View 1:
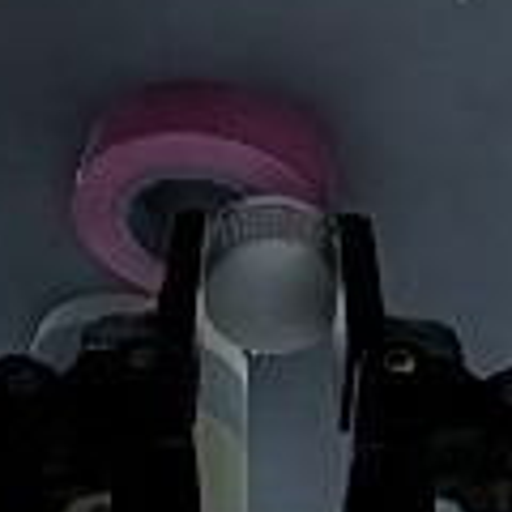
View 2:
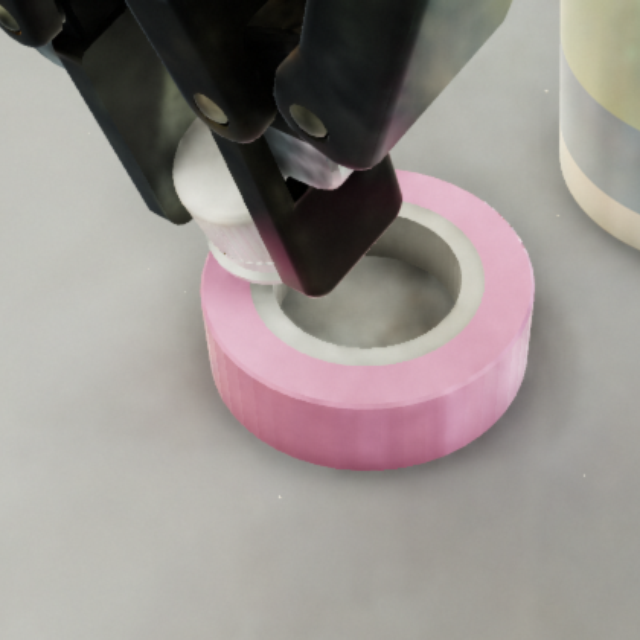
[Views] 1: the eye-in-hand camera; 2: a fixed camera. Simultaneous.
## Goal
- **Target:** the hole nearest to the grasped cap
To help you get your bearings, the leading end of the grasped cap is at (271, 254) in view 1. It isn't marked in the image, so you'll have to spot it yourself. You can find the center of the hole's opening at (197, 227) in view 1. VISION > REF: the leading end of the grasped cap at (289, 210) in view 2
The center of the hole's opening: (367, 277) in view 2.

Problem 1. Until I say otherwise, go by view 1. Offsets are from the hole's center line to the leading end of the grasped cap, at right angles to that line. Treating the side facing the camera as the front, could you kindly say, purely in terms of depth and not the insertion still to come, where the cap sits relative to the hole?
In front of it
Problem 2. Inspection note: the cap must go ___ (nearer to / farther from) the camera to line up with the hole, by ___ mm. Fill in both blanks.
Farther from, 2.4 mm
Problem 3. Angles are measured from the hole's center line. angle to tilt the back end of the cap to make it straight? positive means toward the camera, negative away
-20°
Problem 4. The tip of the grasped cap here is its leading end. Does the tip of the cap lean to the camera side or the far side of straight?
It leans to the far side, by 20°.
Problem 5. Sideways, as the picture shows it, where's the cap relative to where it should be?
Too far right
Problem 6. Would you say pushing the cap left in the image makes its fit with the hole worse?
No
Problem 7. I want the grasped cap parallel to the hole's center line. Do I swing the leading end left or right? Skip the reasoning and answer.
right
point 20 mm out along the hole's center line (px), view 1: (180, 308)
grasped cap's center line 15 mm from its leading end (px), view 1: (271, 297)
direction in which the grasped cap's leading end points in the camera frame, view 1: [-0.01, -0.54, 0.84]
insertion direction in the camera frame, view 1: [0.11, -0.79, 0.61]
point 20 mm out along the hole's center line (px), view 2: (365, 179)
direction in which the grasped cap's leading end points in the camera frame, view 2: [0.31, 0.43, 0.85]
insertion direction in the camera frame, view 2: [0.01, 0.62, 0.79]
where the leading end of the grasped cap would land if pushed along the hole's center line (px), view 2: (291, 235)
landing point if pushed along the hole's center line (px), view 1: (274, 234)
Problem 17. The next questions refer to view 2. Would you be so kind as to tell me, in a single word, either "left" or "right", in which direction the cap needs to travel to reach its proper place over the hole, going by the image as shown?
right
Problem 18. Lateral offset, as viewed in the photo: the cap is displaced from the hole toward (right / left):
Left
